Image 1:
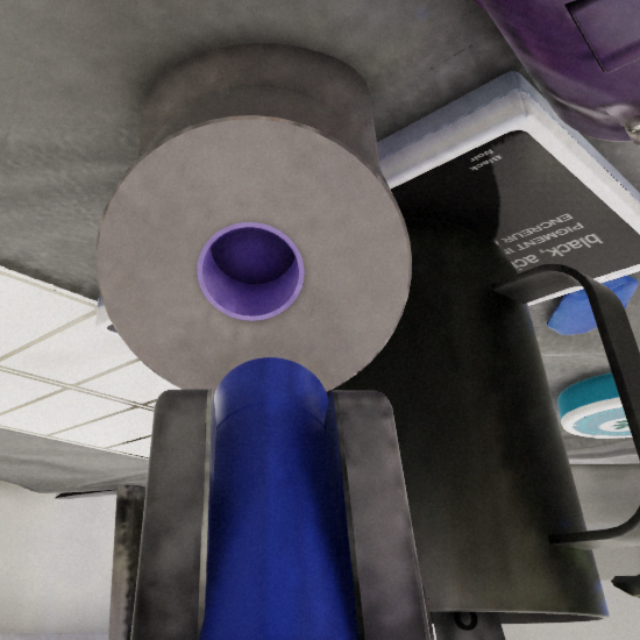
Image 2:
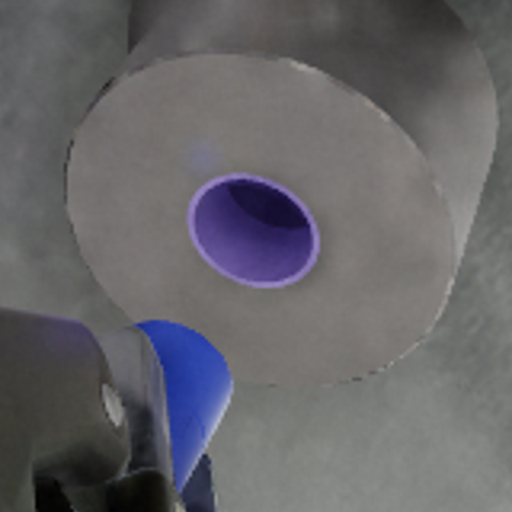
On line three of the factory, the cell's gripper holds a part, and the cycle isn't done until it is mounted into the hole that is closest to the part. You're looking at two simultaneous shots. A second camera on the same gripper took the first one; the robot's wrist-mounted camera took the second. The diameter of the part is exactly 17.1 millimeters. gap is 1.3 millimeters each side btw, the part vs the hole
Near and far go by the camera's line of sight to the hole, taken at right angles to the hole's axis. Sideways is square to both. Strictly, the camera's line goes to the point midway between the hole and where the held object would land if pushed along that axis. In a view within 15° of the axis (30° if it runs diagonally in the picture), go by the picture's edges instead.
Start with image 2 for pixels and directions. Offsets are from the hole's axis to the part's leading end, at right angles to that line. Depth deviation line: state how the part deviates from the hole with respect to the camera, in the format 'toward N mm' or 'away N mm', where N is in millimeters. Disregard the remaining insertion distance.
toward 5.9 mm
